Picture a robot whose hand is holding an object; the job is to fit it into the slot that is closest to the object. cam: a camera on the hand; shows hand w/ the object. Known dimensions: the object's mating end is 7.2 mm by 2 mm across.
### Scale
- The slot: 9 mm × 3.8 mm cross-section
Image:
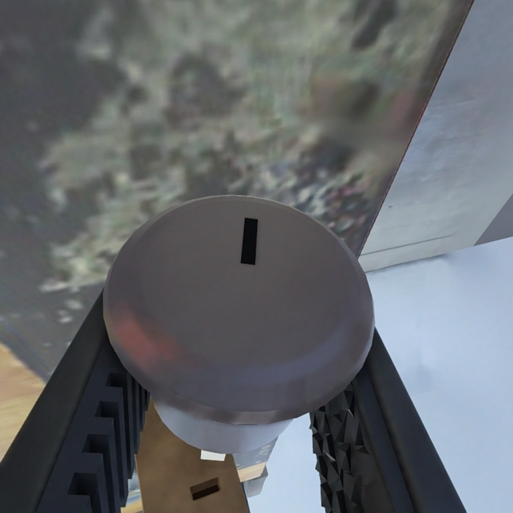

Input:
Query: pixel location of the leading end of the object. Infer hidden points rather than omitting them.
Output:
[212, 456]
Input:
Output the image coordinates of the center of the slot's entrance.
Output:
[205, 488]
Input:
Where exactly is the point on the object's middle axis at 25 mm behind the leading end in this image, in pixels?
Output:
[217, 430]
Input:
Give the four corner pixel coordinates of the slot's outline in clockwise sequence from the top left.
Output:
[189, 487], [218, 476], [221, 490], [192, 501]
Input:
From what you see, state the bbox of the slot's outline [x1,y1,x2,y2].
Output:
[189, 476, 221, 501]
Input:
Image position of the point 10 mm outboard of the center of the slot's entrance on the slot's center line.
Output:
[204, 484]
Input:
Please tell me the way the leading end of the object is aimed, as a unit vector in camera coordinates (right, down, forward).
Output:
[-0.13, 0.65, 0.75]
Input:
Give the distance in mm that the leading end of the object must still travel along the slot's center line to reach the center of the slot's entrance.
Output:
Hard to tell from nearly end-on: about 0 to 10 mm. A side view would settle it.
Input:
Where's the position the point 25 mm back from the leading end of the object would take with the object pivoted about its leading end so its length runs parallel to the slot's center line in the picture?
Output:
[212, 437]
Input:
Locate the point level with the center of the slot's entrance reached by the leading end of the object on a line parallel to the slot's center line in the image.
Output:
[212, 458]
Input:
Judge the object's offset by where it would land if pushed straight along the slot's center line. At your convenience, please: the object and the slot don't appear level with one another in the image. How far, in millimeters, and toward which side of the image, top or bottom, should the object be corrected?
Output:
Toward the bottom, 8.2 mm
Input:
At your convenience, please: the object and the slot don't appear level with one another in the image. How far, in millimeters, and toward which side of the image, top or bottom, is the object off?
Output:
Toward the top, 8.2 mm
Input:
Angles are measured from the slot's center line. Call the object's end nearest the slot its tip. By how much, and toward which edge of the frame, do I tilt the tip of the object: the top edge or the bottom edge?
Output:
4° toward the top edge
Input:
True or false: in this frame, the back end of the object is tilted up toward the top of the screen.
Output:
True
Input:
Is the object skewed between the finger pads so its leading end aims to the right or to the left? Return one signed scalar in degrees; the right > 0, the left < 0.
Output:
+1
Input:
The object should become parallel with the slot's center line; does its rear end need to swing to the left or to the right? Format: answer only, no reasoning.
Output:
Left
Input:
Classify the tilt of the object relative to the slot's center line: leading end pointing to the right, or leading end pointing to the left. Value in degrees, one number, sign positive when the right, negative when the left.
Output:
-3
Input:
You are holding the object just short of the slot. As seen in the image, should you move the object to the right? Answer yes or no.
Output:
No
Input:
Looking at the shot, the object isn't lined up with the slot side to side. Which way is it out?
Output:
Right
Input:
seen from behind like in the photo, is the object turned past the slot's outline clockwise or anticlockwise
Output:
clockwise
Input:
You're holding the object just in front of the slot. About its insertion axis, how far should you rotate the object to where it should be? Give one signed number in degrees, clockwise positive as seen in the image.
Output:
-22°
